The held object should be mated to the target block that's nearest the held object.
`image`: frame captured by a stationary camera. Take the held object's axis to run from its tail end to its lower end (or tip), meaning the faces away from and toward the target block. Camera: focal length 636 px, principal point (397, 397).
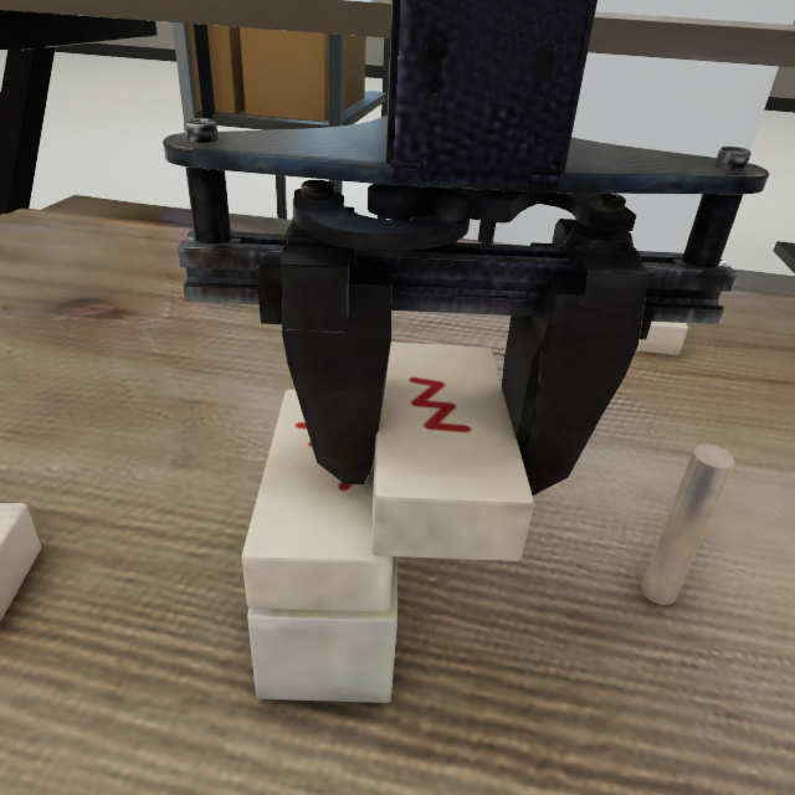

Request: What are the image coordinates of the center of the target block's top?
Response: (330, 459)
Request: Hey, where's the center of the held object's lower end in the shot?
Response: (437, 462)
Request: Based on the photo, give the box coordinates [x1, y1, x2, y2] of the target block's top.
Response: [238, 387, 394, 562]
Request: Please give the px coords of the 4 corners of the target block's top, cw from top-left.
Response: (284, 387), (394, 391), (394, 562), (238, 557)
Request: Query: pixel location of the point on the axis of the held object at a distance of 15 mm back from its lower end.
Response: (443, 407)
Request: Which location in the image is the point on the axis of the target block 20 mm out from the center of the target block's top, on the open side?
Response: (330, 385)
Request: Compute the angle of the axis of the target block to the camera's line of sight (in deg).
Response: 52°
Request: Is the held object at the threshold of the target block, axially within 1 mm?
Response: Yes
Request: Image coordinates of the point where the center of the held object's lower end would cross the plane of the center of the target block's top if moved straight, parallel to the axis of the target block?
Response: (436, 464)
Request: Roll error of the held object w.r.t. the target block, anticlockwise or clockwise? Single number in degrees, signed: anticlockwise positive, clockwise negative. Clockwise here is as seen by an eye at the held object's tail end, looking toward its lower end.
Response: 0
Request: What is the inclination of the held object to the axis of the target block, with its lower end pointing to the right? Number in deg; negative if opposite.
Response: 0
